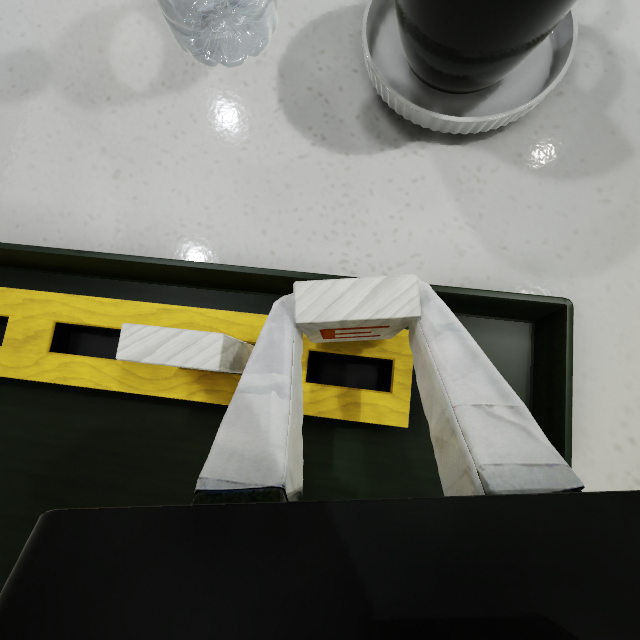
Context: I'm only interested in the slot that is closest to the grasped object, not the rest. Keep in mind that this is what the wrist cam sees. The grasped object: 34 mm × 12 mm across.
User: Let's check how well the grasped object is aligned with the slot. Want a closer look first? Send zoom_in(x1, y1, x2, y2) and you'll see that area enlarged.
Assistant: zoom_in(260, 230, 450, 420)
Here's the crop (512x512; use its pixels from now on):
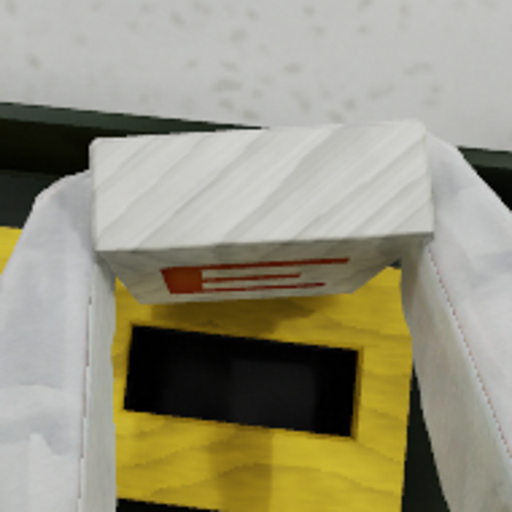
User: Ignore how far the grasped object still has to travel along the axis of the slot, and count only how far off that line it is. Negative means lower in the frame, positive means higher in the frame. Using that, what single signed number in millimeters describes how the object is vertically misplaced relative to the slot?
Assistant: +18 mm
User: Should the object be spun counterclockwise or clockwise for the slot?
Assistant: Clockwise
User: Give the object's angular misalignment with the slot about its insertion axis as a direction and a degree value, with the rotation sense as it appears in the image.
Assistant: anticlockwise 9 deg
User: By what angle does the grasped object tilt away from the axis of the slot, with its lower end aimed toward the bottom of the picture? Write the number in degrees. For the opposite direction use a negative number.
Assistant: -1
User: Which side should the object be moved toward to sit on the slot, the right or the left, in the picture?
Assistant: left
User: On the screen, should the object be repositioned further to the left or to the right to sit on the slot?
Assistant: It should be repositioned further to the left.
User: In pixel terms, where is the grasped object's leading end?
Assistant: (243, 260)
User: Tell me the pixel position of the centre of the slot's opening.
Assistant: (240, 379)
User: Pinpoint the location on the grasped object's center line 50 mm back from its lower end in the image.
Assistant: (257, 197)
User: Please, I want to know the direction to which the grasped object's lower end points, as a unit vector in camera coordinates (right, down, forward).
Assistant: [0.05, 0.15, 0.99]
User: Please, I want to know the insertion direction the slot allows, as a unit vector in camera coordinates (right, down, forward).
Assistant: [0.06, 0.16, 0.98]
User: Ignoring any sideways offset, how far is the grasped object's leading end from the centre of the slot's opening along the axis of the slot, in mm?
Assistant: Unclear when looking along the axis: roughly 0 to 15 mm. A look from the side would help.
